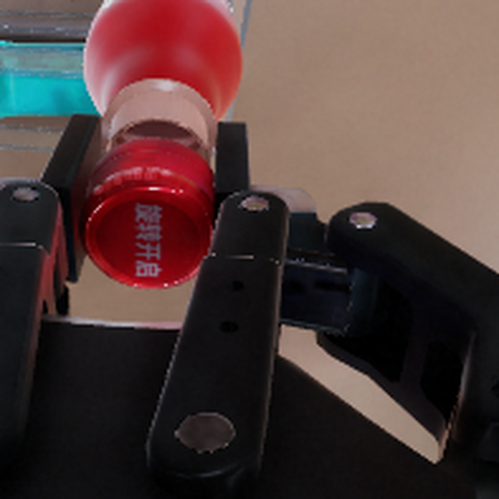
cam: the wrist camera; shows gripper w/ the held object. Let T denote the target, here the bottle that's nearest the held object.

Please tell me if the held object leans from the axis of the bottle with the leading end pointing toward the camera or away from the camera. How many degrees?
Toward, 3°
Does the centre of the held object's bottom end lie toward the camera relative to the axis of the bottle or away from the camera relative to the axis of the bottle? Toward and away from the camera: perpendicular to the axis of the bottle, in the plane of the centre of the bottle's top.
Away
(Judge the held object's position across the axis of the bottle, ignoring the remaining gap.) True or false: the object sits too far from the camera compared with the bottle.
True
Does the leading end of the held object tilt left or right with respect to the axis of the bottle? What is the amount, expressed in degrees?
Right, 1°
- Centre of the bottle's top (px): (156,165)
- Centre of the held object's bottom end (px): (154,192)
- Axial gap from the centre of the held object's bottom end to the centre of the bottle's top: 5 mm
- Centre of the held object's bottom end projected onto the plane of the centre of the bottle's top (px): (155,182)
